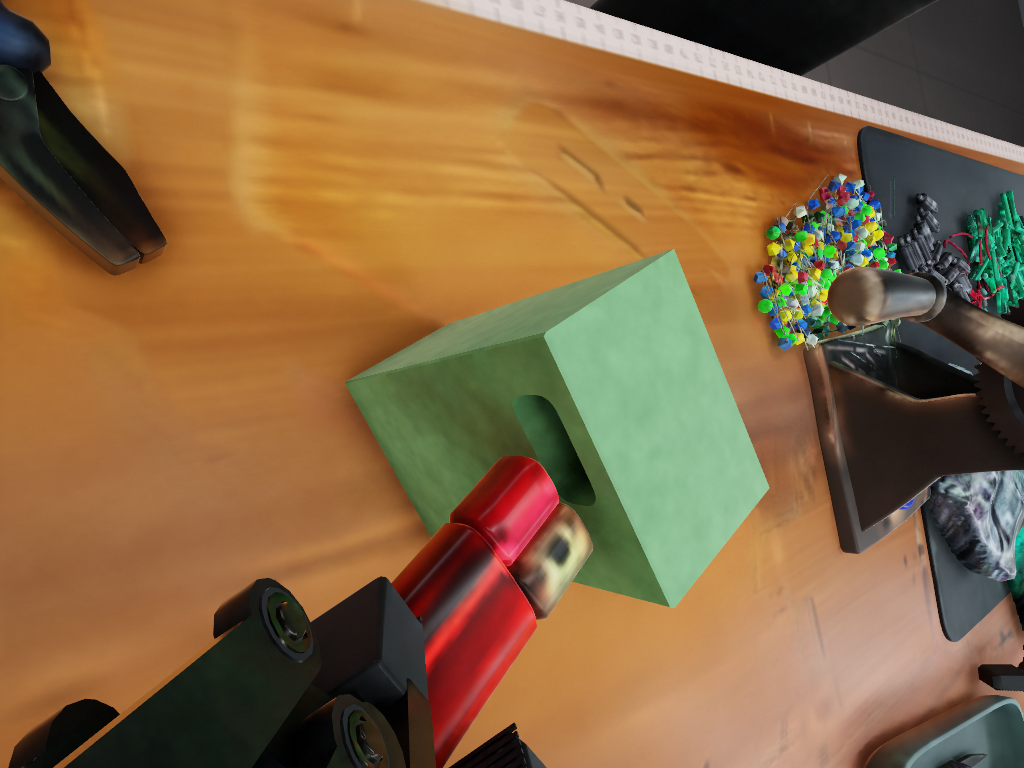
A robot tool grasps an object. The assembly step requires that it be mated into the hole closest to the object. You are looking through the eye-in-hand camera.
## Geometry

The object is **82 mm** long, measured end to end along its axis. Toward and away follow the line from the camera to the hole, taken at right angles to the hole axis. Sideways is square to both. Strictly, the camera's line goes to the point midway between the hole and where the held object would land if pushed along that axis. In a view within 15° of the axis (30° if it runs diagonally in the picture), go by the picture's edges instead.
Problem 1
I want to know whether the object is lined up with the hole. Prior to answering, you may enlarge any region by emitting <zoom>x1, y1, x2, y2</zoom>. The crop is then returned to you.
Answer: <zoom>260, 310, 710, 760</zoom>
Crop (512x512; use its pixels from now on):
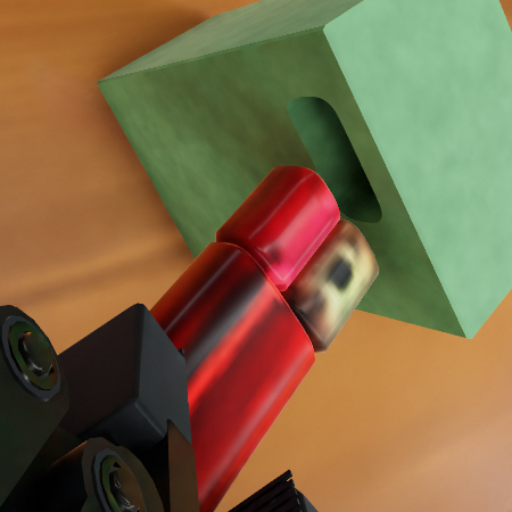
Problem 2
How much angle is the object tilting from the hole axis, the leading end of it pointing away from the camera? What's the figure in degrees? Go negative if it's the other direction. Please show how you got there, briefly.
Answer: If it were straight, the object would be seen about 60° from end-on
It's seen about 59° from end-on
Its rear end leans 60 - 59 = 1° closer to the camera, so its leading end points farther from the camera
So: 1
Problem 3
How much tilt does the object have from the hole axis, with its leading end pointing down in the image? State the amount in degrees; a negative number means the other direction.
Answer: -9
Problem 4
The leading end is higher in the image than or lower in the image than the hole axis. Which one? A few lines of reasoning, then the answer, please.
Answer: Leading end at (332, 215), hole at (334, 160)
Gap along the axis ≈ 5.4 mm
Pushed straight in, it lands at (355, 194)
Its miss has a component of 39.0 px down in the image
Scale that way ≈ 6.78 px/mm
Offset = 39.0 / 6.78 = 5.8 mm
So: lower
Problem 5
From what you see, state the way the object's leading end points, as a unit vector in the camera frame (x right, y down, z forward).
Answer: [0.57, -0.57, 0.59]
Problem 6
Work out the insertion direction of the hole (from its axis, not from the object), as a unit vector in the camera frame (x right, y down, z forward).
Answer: [0.69, -0.47, 0.55]
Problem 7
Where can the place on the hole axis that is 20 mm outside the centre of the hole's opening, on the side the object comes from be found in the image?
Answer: (237, 241)
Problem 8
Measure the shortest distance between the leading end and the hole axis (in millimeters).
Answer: 5.9 mm
